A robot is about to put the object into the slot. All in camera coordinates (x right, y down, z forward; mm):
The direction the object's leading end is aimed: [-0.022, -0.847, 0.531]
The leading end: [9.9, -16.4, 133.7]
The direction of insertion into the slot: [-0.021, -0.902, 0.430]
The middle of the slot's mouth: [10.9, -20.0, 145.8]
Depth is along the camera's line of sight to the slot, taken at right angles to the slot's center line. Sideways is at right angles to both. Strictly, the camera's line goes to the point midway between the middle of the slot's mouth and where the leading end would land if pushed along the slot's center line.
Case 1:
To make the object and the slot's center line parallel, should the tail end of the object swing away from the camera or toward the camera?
Away

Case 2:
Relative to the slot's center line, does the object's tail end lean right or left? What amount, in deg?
Right, 1°

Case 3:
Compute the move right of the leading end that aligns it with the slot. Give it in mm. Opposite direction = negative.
0

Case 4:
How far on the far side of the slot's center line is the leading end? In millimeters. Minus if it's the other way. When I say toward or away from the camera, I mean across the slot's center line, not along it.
-9
